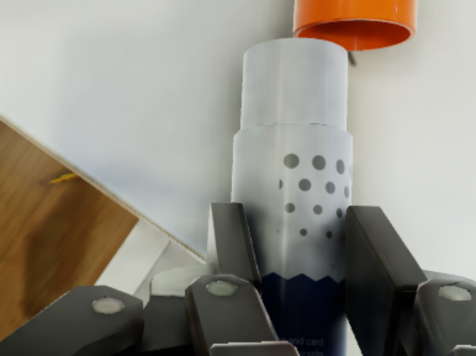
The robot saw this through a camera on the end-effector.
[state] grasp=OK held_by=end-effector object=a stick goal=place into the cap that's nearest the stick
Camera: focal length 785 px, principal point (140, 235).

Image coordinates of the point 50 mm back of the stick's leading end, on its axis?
(288, 272)
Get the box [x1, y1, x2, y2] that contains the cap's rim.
[297, 20, 410, 50]
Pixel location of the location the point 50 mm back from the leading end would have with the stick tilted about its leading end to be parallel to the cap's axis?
(285, 273)
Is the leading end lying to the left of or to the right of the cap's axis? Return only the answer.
left
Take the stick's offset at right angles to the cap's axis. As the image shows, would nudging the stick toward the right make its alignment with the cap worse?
No
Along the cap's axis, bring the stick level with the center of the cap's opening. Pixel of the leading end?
(296, 36)
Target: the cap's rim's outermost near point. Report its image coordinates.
(356, 19)
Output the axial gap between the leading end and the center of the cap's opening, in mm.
5 mm
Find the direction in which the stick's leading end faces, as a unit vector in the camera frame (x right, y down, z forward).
[0.06, -0.99, 0.13]
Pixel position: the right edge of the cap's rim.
(410, 35)
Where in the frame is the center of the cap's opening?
(353, 36)
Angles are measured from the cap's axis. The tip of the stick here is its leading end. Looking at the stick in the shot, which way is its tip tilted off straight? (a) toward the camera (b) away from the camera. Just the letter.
b
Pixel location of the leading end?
(295, 56)
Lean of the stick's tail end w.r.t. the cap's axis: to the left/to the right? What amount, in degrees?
right, 1°
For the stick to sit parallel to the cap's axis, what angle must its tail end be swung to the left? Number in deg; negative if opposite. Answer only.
1
